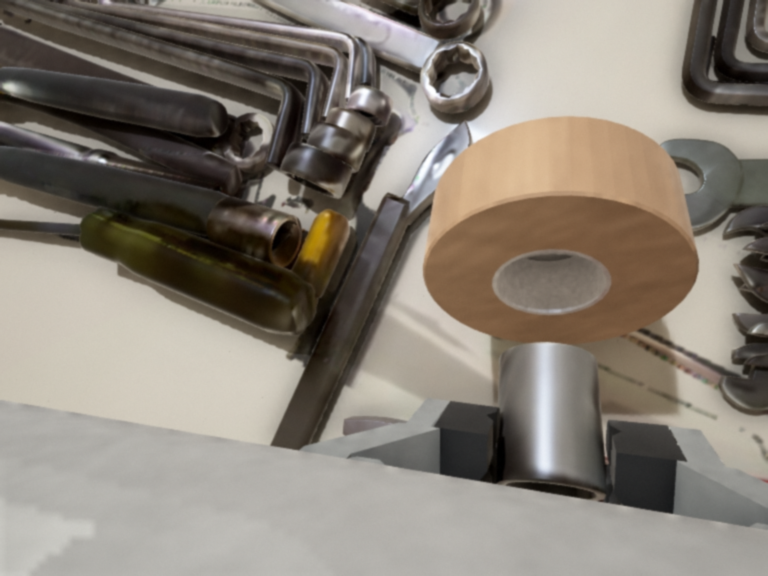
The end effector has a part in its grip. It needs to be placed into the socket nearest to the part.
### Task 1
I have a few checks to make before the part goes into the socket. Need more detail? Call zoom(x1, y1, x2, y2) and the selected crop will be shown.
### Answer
zoom(350, 190, 710, 550)
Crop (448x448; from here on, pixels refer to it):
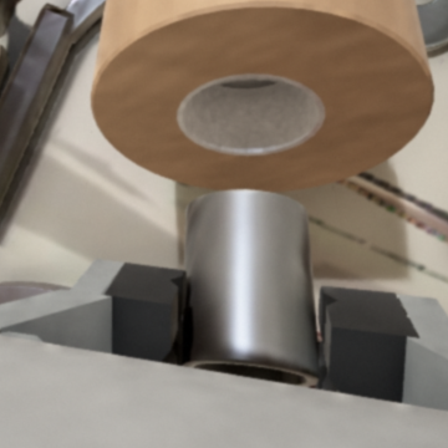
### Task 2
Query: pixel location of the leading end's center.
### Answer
(244, 211)
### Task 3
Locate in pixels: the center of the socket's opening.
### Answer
(248, 118)
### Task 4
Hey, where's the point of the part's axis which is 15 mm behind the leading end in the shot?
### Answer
(246, 299)
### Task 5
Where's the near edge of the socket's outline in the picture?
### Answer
(247, 77)
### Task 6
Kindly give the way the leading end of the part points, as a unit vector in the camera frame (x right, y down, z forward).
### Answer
[0.13, -0.87, 0.47]
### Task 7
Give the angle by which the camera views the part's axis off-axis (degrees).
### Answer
68.6°
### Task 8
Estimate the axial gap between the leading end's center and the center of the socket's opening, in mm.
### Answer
17.0 mm
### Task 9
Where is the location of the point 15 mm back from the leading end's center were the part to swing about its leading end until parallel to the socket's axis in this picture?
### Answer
(245, 296)
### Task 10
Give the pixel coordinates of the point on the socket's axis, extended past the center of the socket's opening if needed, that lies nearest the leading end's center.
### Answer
(249, 201)
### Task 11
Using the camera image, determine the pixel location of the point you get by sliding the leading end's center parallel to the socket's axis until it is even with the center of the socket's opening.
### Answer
(244, 130)
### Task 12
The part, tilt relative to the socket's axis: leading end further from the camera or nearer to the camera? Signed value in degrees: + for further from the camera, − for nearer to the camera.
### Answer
-5.2
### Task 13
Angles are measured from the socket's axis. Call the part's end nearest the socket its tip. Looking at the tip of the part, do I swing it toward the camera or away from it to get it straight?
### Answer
Away
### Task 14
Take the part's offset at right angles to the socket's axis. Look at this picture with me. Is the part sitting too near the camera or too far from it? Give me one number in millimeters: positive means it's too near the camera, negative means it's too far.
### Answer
-3.8 mm
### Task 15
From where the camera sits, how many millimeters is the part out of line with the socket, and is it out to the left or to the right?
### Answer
0.8 mm, to the left
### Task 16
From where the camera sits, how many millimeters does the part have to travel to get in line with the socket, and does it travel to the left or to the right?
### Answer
0.8 mm, to the right
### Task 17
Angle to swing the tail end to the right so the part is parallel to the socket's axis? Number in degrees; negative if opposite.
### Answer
-0.7
